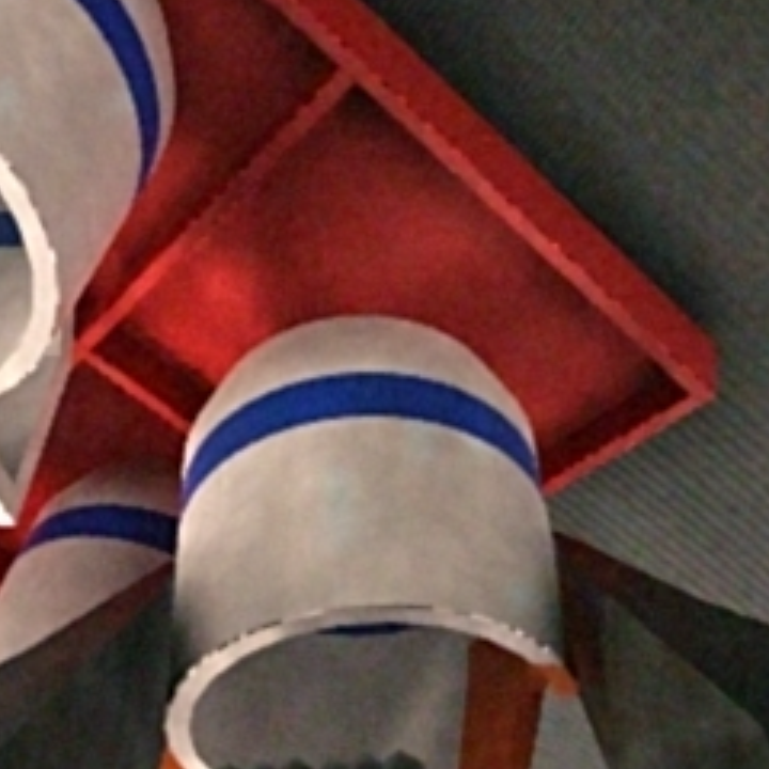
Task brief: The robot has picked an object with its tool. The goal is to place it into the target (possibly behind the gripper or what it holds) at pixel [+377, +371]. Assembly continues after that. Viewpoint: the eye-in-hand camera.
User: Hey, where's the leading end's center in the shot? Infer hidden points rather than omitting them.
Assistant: (358, 427)
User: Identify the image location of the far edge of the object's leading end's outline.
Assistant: (330, 523)
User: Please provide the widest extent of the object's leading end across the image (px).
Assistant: 296 px
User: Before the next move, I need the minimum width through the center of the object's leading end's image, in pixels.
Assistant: 211 px
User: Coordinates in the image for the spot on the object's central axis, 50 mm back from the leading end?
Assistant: (371, 681)
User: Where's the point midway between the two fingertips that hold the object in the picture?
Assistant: (365, 564)
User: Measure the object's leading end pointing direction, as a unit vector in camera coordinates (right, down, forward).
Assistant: [-0.05, -0.75, 0.66]
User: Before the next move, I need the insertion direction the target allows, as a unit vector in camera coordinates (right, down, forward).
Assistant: [0.19, -0.71, 0.68]
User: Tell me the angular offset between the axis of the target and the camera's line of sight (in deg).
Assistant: 40.8°
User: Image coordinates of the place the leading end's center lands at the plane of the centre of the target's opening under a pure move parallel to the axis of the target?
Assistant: (374, 373)
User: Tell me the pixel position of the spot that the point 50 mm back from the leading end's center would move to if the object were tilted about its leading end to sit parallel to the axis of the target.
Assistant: (287, 666)
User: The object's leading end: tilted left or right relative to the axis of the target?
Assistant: left
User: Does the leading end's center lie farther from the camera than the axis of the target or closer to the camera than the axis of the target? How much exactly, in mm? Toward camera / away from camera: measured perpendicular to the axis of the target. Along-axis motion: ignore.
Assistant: farther, 0.6 mm
